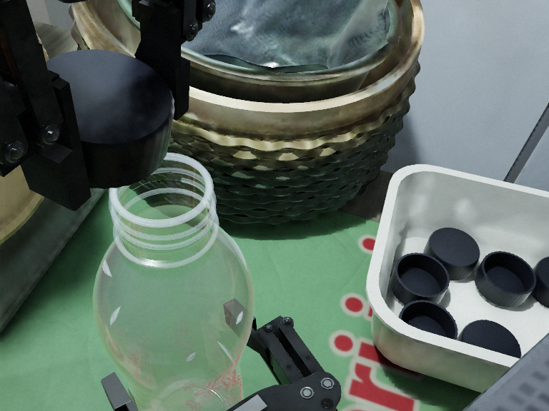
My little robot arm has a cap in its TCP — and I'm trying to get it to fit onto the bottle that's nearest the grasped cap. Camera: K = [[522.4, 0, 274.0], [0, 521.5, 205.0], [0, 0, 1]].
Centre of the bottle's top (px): [161, 185]
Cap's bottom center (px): [101, 137]
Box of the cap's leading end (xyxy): [29, 91, 168, 189]
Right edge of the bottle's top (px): [212, 177]
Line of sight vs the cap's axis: 43°
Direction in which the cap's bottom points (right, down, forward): [-0.27, 0.59, 0.76]
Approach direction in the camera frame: [-0.07, 0.68, 0.73]
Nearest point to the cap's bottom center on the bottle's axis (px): [156, 146]
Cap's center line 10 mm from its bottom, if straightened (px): [95, 110]
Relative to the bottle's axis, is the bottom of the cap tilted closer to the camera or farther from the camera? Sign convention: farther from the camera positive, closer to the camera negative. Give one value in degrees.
8
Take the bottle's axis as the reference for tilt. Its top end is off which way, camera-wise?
Toward the camera.
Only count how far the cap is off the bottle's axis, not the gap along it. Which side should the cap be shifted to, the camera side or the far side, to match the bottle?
The camera side, 8.0 mm.
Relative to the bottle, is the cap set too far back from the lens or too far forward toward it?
Too far back from the lens, 8.0 mm.
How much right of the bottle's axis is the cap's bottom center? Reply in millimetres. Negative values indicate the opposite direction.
-15.6
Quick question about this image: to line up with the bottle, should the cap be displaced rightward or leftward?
It should be displaced rightward.
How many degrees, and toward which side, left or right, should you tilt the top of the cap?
9 degrees, left
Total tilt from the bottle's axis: 12°
